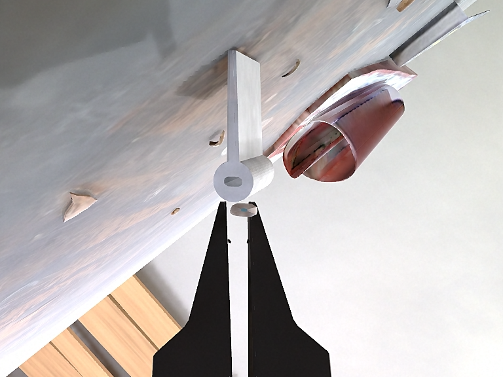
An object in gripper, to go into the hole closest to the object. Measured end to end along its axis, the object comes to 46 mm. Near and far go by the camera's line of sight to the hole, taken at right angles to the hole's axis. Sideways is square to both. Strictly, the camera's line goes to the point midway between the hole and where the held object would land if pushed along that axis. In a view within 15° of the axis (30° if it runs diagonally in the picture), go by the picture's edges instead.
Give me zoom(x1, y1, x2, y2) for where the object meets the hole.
zoom(180, 160, 340, 320)
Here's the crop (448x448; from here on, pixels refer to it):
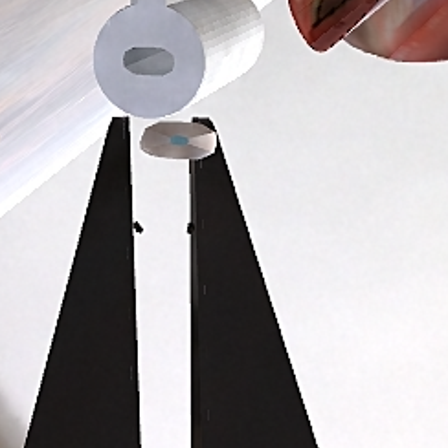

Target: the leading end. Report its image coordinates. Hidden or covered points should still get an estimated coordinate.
[165, 144]

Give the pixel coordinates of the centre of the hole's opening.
[148, 61]

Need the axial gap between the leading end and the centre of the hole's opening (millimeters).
23 mm

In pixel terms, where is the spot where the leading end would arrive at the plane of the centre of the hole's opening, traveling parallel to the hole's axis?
[219, 108]

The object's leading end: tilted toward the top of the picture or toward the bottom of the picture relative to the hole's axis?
Down

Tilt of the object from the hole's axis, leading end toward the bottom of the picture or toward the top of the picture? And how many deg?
Down, 2°

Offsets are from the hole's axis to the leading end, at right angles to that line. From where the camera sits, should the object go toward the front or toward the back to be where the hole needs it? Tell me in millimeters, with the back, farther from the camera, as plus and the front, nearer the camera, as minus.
+4 mm

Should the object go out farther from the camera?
Yes

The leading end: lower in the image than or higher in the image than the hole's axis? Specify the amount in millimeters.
Lower, 8 mm

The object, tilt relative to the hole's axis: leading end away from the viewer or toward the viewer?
Away

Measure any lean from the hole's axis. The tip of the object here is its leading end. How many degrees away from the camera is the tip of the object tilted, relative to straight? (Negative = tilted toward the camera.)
19°
